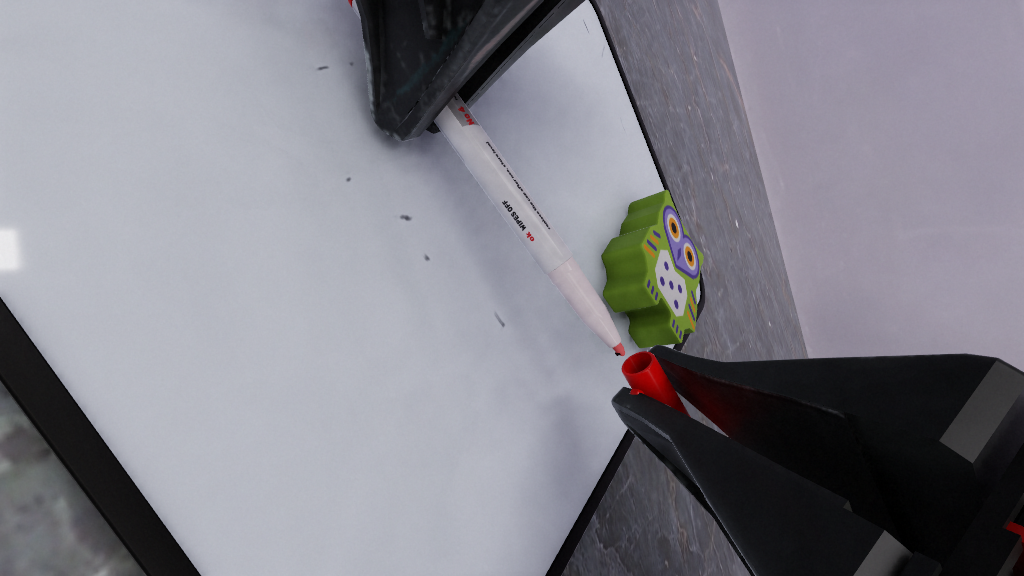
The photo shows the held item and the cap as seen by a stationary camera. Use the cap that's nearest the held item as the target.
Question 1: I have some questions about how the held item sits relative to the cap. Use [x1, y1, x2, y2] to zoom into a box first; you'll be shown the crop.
[550, 280, 680, 410]
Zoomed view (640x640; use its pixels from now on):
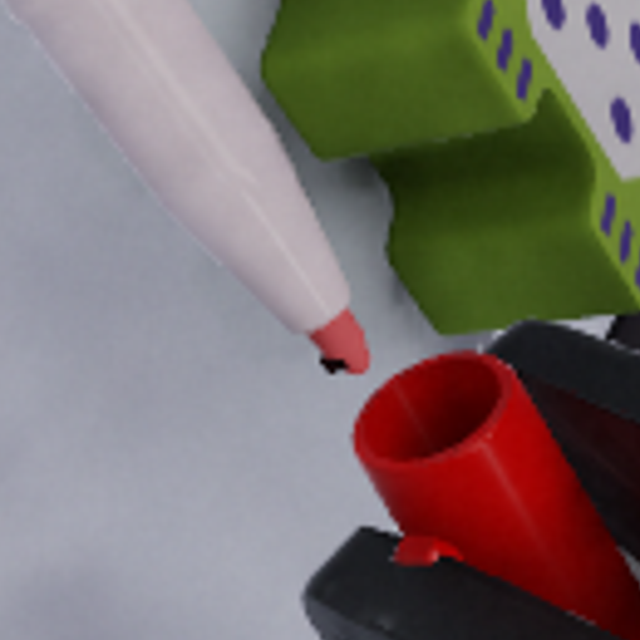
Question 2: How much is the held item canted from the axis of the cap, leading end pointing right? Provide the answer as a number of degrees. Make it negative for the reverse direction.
+5
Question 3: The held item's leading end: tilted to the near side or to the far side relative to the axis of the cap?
Near side
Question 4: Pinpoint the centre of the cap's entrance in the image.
(430, 409)
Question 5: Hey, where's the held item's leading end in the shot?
(362, 372)
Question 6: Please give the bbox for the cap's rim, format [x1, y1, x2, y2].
[362, 358, 501, 461]
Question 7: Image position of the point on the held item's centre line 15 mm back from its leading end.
(216, 170)
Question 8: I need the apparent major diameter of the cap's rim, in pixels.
150 px
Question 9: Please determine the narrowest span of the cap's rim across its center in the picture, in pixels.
85 px
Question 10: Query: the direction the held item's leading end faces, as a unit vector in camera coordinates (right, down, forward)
[0.59, 0.81, 0.04]
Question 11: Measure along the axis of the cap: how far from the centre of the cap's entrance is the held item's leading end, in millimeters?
3.6 mm
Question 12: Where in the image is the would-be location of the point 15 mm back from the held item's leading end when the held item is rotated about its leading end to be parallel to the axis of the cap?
(245, 179)
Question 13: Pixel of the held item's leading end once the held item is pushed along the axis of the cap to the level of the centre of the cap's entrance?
(388, 416)
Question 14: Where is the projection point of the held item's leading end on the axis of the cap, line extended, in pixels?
(404, 364)
